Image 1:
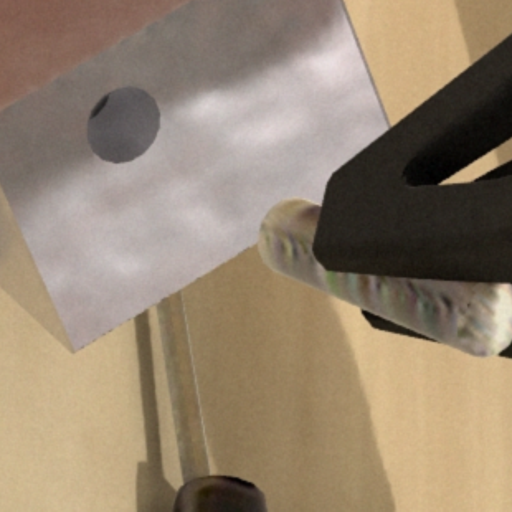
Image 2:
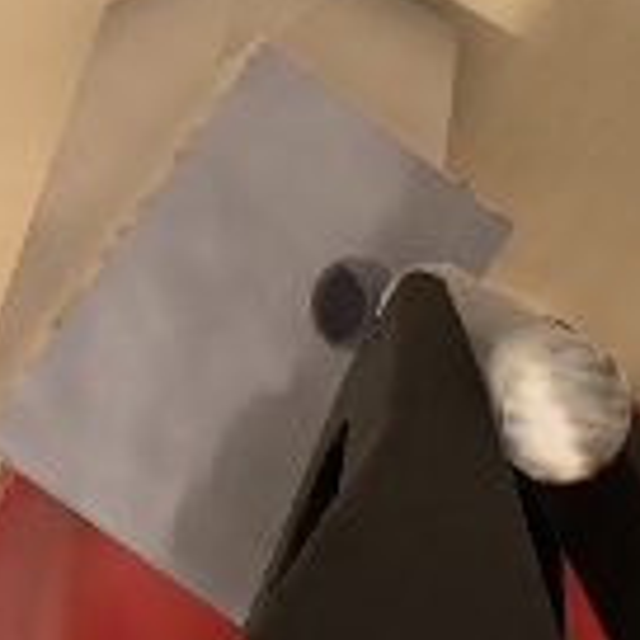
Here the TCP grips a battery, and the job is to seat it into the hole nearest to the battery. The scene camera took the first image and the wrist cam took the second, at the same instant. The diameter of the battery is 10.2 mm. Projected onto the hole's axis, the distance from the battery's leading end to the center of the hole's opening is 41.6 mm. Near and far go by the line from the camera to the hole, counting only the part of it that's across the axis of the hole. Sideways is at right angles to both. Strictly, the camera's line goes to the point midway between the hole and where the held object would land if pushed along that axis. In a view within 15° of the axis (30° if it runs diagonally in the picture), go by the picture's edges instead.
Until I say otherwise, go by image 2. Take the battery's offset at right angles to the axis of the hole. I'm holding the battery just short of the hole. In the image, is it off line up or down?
down
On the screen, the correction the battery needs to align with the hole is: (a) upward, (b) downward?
(a) upward
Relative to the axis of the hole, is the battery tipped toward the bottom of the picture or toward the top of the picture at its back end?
down
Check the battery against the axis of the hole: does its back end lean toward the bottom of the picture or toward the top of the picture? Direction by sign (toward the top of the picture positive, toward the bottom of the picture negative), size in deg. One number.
-9
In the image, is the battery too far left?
Yes
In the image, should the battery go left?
No
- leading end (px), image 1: (282, 232)
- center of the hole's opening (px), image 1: (123, 125)
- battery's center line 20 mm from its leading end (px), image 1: (374, 269)
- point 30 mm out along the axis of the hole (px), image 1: (217, 197)
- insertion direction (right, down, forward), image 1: [-0.44, -0.33, 0.84]
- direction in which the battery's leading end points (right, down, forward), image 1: [-0.56, -0.22, 0.80]
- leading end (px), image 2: (426, 313)
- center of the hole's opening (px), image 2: (355, 303)
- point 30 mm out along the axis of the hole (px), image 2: (429, 302)
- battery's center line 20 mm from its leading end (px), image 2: (479, 350)
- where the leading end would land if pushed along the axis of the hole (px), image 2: (324, 313)
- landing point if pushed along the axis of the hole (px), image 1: (148, 129)
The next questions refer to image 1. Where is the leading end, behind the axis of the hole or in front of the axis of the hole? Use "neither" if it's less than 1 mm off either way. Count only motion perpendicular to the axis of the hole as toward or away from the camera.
behind
